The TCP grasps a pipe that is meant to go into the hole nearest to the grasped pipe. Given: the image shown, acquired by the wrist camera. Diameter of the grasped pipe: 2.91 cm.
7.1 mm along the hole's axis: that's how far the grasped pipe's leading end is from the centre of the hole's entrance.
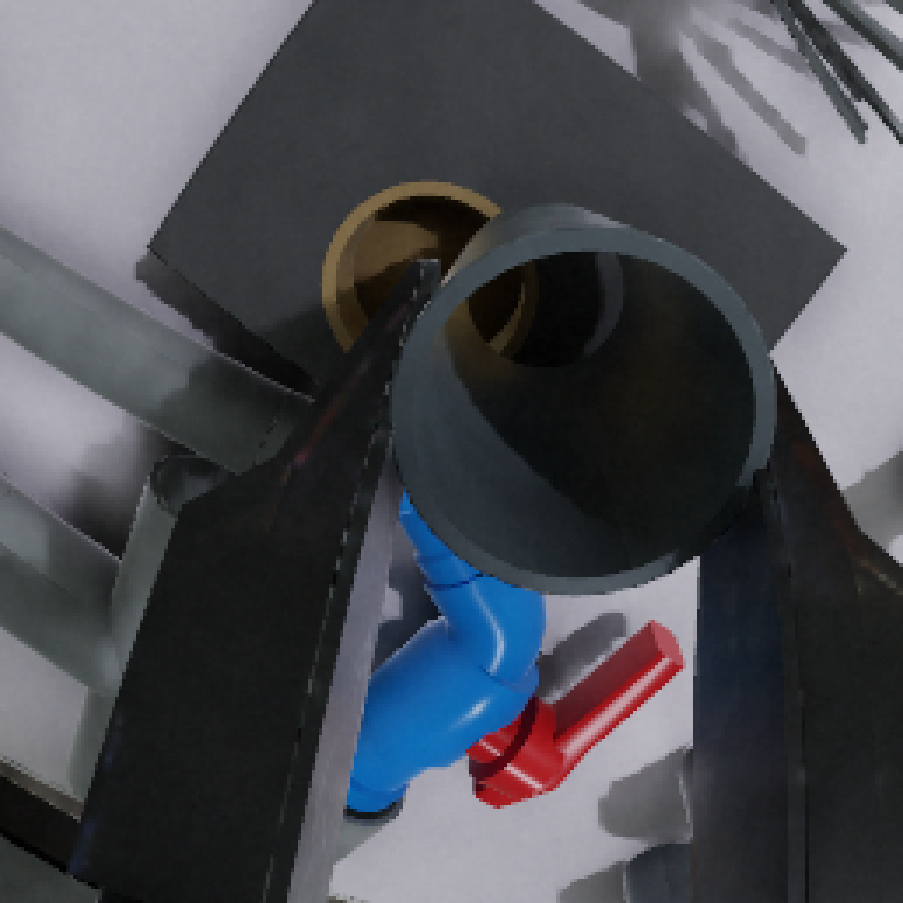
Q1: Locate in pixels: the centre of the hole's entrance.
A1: [428, 290]

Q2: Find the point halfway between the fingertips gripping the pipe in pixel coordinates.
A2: [576, 295]

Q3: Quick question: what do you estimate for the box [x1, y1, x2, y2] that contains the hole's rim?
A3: [335, 195, 523, 381]

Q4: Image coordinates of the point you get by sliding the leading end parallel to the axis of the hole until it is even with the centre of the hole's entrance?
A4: [544, 282]

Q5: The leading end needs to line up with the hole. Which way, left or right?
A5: Left

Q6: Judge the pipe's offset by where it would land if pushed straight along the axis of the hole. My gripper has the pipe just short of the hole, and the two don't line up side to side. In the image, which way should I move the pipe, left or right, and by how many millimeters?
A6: Left, 20 mm

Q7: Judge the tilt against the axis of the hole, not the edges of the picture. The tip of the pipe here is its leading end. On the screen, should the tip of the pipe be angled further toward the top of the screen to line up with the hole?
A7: Yes

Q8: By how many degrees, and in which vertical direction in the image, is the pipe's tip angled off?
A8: 3° down

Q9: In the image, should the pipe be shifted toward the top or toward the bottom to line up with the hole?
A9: Toward the bottom

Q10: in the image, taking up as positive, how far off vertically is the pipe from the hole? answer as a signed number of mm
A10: +1 mm

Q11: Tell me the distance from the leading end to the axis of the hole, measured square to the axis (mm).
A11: 20 mm
